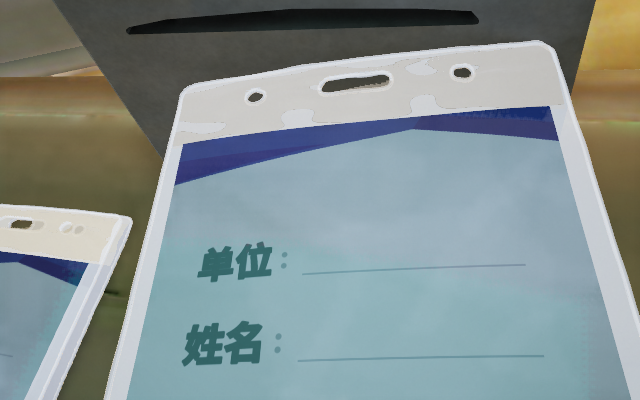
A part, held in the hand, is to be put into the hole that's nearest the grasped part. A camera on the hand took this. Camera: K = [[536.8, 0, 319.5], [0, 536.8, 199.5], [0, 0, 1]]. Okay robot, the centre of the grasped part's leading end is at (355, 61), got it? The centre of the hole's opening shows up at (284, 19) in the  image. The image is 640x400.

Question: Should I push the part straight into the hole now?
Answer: No. Tilt the part's back end 9° left and 4° away from the camera, pivoting on its leading end. Shift the part 16.1 mm left. Then slide it straight in.

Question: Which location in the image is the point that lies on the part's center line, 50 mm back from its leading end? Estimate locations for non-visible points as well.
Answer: (357, 293)

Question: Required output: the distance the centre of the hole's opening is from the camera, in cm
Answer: 11.5 cm

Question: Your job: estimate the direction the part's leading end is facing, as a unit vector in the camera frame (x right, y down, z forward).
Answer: [0.03, -0.83, 0.56]

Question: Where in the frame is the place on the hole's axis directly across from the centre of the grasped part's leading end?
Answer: (277, 38)

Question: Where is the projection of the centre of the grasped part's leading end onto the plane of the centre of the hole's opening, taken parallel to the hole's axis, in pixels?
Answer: (359, 42)
